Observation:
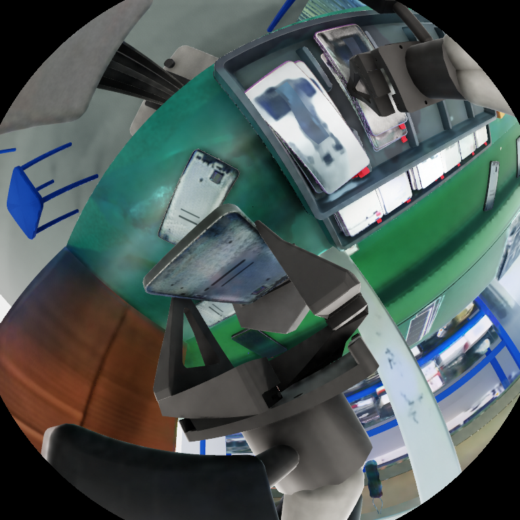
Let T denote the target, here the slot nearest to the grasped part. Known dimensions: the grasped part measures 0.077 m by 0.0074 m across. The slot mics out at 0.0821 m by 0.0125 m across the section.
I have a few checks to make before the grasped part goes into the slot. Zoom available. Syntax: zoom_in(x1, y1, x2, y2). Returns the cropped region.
zoom_in(150, 190, 350, 390)
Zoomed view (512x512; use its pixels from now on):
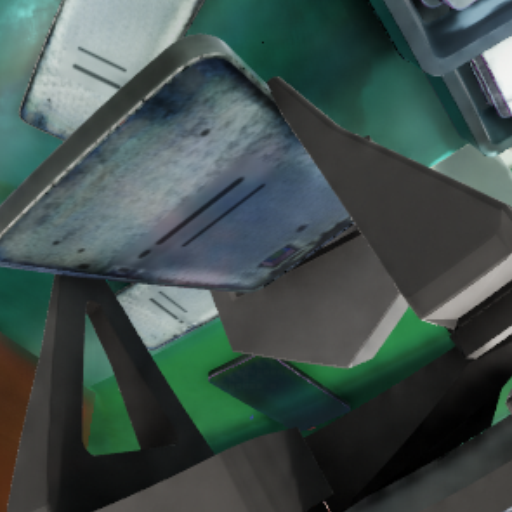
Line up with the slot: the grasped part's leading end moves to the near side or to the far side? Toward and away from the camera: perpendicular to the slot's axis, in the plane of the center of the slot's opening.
far side
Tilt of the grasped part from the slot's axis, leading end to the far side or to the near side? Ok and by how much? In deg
far side, 1°
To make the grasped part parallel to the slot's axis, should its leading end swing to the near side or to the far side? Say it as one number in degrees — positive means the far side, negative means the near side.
-1
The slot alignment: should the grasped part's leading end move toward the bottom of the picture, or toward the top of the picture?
down
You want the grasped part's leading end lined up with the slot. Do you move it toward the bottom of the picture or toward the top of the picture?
down
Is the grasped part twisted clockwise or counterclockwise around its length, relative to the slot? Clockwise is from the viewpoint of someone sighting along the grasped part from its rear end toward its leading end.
counterclockwise
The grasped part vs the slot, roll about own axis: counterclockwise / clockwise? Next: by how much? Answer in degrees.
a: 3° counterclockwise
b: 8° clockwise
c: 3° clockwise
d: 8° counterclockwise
d
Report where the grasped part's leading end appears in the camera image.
[313, 244]
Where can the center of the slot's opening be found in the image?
[297, 254]
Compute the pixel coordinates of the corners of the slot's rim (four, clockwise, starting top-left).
[228, 276], [362, 206], [373, 228], [236, 297]
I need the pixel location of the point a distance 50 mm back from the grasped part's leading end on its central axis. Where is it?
[274, 230]
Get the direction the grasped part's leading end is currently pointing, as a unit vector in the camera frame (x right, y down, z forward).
[0.37, 0.23, 0.90]
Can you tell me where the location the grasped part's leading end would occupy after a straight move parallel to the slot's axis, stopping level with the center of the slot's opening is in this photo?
[322, 247]
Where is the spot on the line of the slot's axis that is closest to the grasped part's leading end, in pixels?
[287, 251]
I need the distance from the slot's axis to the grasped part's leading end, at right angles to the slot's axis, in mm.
13.9 mm
